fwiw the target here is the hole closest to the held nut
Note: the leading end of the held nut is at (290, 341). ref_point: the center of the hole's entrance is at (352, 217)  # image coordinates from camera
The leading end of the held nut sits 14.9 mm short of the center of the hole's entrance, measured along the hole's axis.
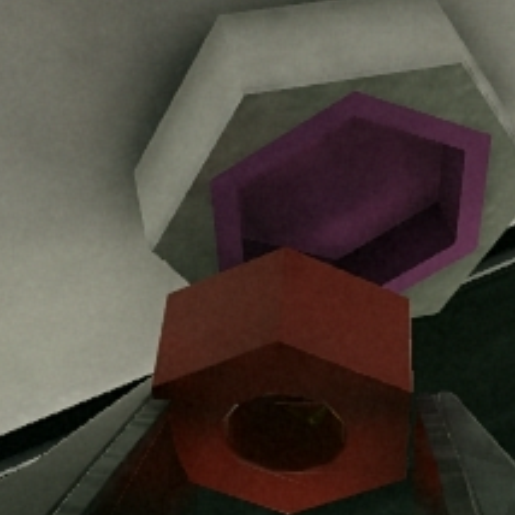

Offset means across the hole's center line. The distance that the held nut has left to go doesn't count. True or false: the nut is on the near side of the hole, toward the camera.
False

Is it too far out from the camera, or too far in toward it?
Too far out from the camera, 1.7 mm.

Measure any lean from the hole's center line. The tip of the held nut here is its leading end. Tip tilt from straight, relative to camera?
4.5° away from the camera.

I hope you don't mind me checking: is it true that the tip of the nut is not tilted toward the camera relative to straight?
Yes

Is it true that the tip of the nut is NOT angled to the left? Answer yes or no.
yes

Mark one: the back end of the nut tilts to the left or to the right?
left
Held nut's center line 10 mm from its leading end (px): (285, 407)
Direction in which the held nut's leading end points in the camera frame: [0.02, -0.73, 0.69]
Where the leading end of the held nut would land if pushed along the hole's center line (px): (266, 253)
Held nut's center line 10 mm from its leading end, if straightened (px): (308, 407)
